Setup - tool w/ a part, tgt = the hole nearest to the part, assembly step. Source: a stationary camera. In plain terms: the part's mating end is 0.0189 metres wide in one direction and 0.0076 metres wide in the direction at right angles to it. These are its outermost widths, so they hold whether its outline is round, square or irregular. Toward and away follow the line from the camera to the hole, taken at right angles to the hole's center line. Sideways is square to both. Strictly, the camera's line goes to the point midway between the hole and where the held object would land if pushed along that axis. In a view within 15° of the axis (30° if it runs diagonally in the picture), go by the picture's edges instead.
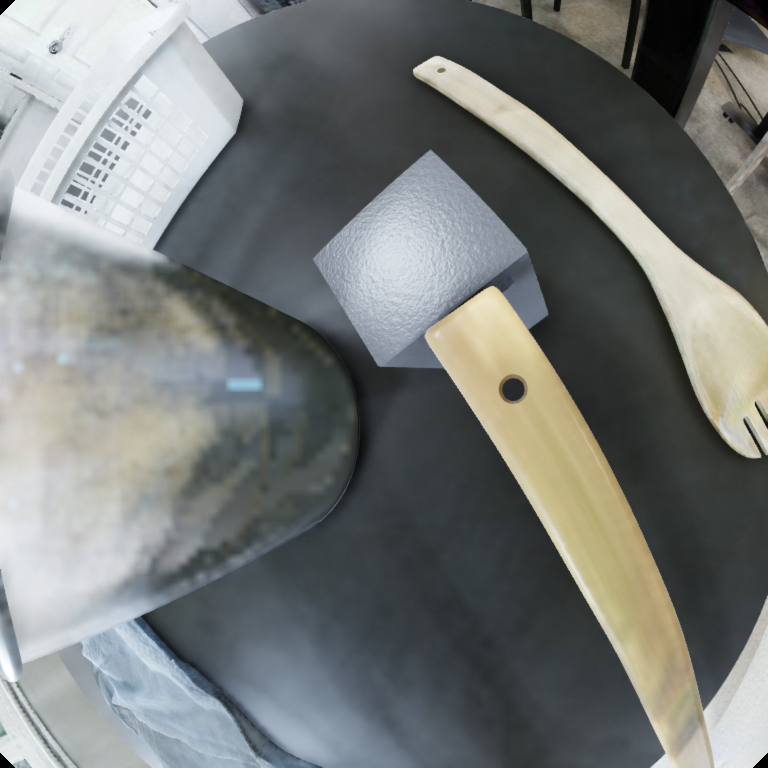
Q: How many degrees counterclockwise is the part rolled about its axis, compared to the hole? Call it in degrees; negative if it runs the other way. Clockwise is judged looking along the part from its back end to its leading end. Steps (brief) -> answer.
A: Across its leading end, its midline runs from [422, 334] to [494, 284]
Matched to the hole, that would run from [424, 335] to [493, 282]
So it's rolled about 9° clockwise
Answer: -9
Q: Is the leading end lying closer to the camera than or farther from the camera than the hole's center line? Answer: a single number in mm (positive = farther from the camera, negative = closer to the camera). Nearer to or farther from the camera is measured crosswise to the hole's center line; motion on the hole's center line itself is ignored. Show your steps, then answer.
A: Leading end at [458, 309], hole at [479, 303]
Gap along the axis ≈ 1.1 mm
Pushed straight in, it lands at [455, 305]
Its miss has a component of 12.7 px closer to the camera
Scale that way ≈ 1.32 px/mm
Offset = 12.7 / 1.32 = 9.6 mm
Answer: -9.6
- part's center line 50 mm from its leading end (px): [586, 513]
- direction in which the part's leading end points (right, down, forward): [-0.50, -0.83, 0.23]
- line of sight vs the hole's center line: 74°
